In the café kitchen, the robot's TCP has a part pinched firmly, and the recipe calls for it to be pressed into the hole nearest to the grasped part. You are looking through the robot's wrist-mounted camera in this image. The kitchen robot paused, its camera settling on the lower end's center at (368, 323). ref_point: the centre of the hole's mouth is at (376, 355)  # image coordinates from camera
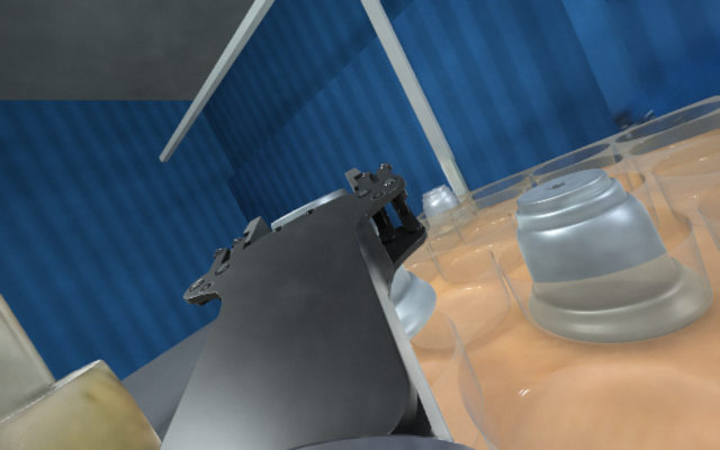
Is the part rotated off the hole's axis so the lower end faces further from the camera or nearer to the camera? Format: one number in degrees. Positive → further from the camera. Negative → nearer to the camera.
0
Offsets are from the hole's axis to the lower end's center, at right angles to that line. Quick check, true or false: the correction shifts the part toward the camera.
True
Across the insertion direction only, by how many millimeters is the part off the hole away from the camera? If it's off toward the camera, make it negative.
+7.4 mm
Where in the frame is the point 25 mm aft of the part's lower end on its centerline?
(350, 288)
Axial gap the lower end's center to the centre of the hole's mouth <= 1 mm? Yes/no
no
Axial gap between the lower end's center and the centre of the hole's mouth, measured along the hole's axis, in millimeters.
16.7 mm
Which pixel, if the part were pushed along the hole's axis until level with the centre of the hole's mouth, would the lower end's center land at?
(380, 345)
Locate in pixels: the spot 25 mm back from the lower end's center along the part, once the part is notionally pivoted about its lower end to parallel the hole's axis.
(350, 288)
